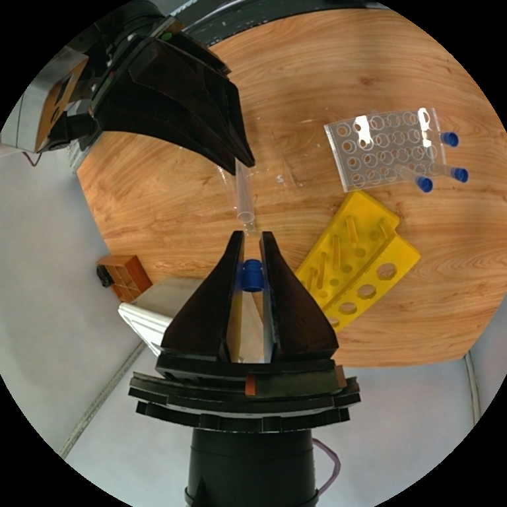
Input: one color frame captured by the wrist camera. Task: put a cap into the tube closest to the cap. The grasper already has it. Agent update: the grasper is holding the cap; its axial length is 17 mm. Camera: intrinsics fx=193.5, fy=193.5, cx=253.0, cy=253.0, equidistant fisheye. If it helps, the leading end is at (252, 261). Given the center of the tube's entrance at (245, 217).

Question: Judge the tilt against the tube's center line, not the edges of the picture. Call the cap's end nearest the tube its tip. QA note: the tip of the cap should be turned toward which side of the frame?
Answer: Left
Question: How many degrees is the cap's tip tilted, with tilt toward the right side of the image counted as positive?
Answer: 4°
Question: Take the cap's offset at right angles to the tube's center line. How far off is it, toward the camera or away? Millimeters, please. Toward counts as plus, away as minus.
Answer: +4.3 mm
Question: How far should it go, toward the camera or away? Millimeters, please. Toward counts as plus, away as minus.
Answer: -4.3 mm
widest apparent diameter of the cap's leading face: 19 px
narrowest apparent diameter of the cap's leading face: 7 px
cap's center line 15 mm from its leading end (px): (252, 286)
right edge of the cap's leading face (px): (262, 261)
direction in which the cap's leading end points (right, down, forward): [-0.01, -0.91, 0.42]
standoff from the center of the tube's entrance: 35.2 mm
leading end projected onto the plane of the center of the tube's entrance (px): (248, 213)
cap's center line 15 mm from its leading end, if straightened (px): (254, 286)
